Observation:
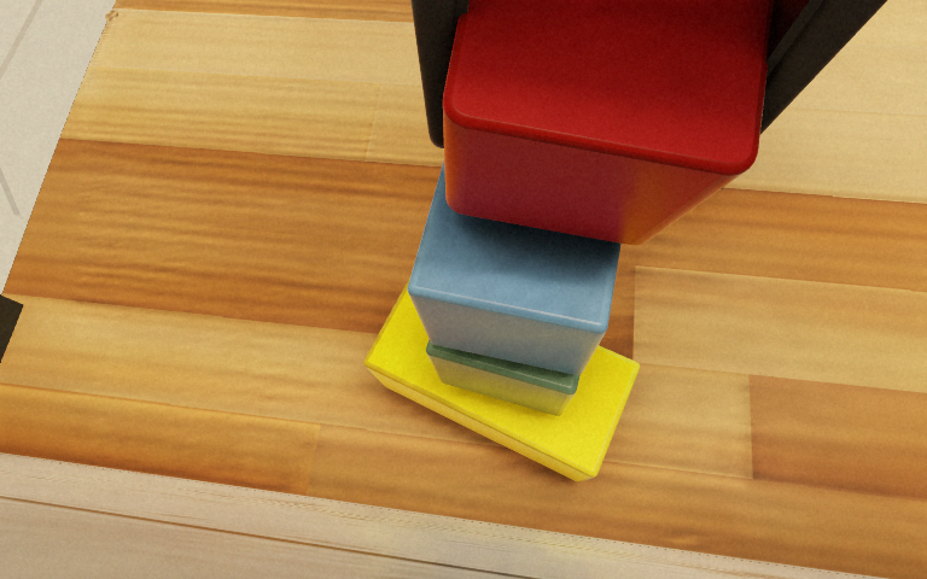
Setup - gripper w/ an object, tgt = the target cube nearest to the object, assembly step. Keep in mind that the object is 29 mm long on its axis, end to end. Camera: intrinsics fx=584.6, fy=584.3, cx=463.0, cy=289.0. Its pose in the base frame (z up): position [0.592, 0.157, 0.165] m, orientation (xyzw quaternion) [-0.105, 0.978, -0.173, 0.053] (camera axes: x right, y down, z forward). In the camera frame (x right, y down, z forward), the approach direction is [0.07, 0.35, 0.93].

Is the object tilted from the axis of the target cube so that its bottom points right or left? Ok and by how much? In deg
Left, 7°
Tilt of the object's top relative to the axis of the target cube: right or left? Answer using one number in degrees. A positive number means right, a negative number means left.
7
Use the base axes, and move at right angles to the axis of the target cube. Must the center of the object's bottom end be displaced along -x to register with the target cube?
No
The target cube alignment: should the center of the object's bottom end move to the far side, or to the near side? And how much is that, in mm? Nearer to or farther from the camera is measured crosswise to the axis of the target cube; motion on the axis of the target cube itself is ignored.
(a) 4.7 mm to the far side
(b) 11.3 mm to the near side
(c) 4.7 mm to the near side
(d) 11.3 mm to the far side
b
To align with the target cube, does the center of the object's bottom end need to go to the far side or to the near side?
Near side
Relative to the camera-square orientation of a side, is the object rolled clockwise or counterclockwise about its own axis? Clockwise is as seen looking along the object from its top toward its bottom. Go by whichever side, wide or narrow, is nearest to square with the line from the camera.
Counterclockwise
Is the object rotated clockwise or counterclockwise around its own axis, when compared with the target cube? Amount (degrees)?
Counterclockwise, 2°
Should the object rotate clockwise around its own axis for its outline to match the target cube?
Yes
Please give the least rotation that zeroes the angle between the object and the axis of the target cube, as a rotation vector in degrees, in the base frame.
[10, 7, 0]
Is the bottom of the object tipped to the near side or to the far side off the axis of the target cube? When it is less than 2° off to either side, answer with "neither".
Far side
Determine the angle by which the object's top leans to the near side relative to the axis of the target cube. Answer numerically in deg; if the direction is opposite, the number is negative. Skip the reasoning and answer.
11
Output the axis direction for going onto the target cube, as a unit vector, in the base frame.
[0.00, 0.00, -1.00]
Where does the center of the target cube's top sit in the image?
[524, 220]
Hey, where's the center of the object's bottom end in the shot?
[561, 133]
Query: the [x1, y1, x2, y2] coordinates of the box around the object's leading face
[442, 24, 675, 250]
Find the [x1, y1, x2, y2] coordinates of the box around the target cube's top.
[404, 124, 636, 332]
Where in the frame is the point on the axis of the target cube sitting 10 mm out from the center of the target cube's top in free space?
[526, 184]
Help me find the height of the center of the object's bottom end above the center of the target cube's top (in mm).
5.9 mm
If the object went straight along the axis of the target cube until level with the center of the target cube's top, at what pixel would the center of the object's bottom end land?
[558, 156]
